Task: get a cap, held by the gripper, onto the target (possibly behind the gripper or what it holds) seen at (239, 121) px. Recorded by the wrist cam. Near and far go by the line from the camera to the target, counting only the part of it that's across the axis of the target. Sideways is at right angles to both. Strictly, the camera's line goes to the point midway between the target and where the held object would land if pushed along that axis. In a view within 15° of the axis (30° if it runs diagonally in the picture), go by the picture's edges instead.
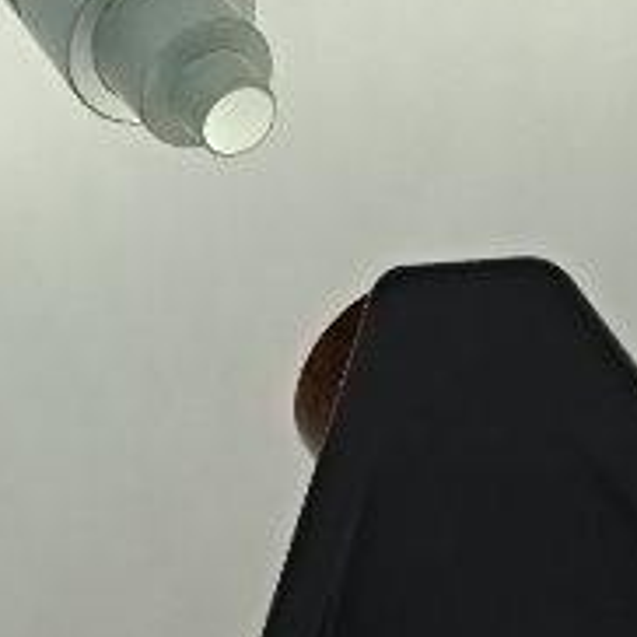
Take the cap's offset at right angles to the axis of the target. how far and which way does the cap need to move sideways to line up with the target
3.5 mm right
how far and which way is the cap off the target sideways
3.5 mm left
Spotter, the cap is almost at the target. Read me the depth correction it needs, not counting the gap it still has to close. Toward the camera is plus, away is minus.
-3.3 mm
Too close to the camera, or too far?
Too close.
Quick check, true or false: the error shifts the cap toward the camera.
True
